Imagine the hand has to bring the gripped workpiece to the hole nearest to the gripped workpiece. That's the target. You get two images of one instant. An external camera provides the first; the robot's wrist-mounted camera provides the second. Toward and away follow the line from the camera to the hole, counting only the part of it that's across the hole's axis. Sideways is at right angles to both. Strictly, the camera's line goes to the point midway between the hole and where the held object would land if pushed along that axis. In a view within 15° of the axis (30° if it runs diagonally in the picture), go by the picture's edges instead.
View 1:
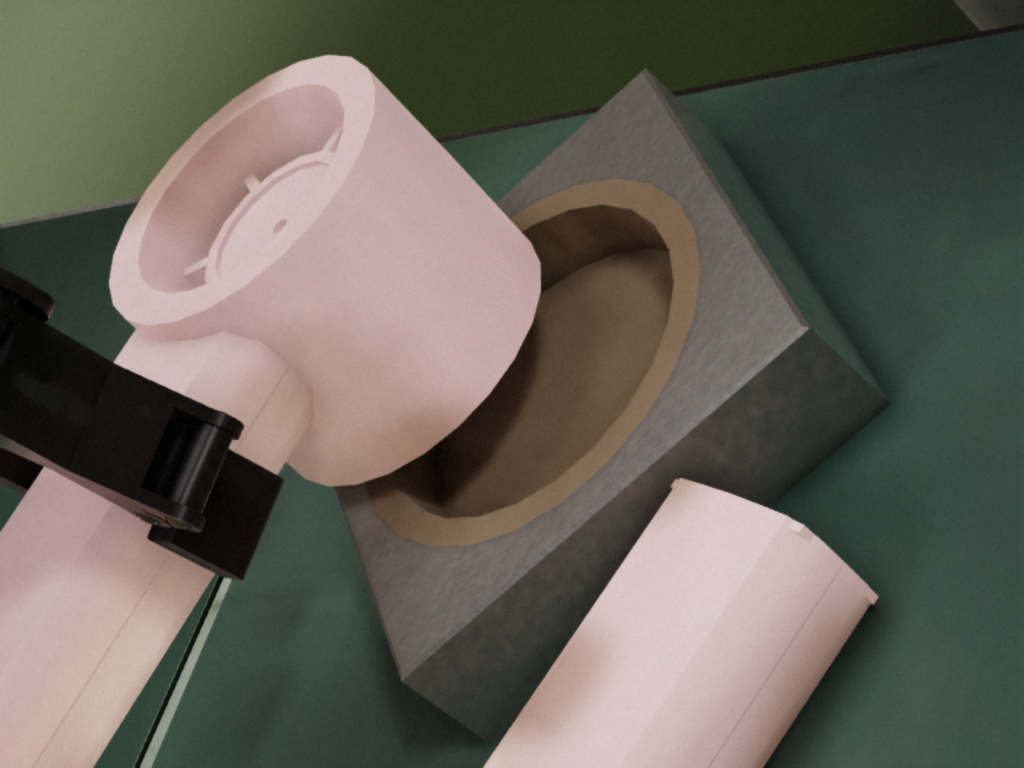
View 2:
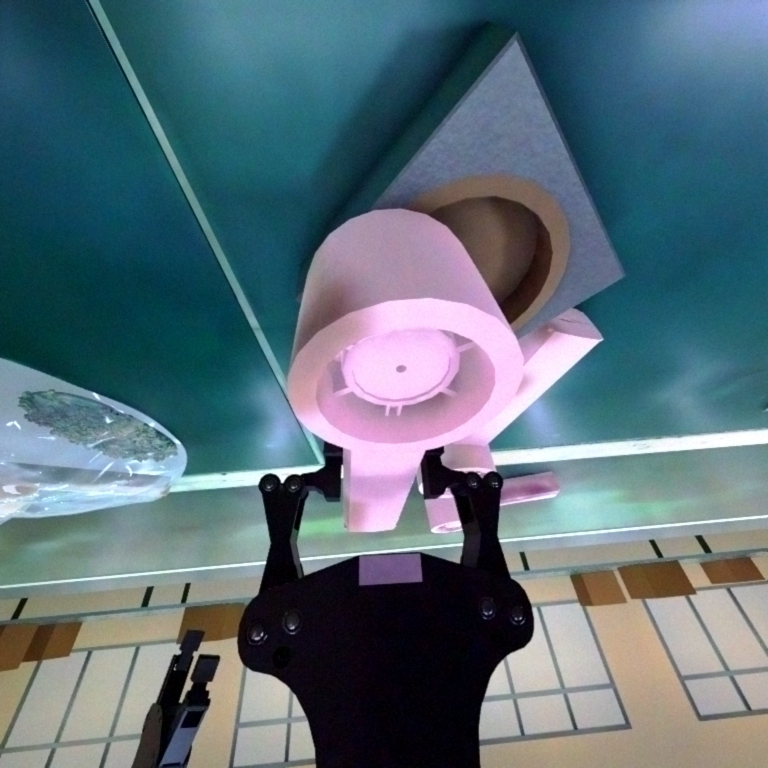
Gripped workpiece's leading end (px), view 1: (410, 353)
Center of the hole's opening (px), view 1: (525, 358)
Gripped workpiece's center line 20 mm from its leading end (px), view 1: (341, 286)
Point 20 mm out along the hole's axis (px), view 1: (452, 296)
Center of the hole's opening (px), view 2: (461, 289)
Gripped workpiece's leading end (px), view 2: (389, 297)
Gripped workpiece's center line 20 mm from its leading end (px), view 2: (395, 331)
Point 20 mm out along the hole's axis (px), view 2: (474, 325)
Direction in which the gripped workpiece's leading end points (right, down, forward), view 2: [-0.08, -0.75, 0.66]
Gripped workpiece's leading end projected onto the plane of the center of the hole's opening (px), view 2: (388, 291)
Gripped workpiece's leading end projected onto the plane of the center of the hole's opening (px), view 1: (422, 363)

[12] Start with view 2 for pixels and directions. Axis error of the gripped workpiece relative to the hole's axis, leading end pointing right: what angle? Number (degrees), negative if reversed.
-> -1

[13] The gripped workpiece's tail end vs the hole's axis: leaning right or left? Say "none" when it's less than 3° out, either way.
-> none

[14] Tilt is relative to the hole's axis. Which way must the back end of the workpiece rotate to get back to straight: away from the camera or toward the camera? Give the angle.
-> Away from the camera, 5°

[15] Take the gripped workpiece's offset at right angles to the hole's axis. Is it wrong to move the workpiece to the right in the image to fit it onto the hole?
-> No

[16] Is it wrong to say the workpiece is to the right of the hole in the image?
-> Yes

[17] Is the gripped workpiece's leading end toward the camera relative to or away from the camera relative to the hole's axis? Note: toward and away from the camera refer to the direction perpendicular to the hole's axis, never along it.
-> Toward

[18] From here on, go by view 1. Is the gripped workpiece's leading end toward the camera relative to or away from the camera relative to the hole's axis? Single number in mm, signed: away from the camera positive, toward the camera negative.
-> 25

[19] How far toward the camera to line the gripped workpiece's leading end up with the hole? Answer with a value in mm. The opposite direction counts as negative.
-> 25

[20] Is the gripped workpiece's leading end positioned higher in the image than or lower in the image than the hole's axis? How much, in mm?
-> 13 mm lower

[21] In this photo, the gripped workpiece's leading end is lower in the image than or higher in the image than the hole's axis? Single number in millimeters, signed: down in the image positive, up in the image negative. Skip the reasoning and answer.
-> 13
